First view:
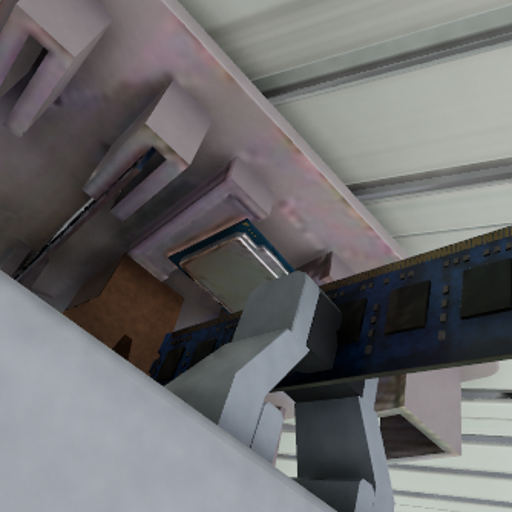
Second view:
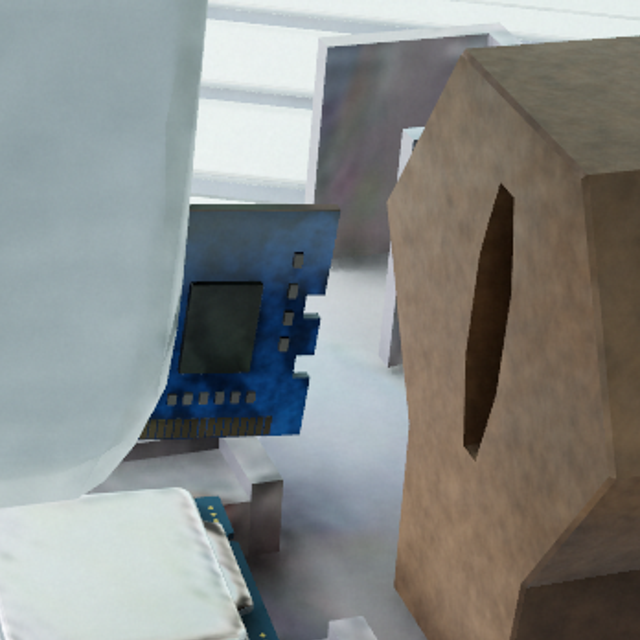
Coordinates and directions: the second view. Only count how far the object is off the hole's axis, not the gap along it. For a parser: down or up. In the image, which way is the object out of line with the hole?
up

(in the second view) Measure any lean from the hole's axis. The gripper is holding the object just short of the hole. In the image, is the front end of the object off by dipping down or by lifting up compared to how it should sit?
down

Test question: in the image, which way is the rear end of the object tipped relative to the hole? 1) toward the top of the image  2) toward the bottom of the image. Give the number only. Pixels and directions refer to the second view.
1

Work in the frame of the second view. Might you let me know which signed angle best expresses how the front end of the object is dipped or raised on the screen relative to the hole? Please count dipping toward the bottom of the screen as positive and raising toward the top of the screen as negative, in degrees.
+6°

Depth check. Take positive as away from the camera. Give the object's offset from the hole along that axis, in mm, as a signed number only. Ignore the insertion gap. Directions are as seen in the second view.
+3.9
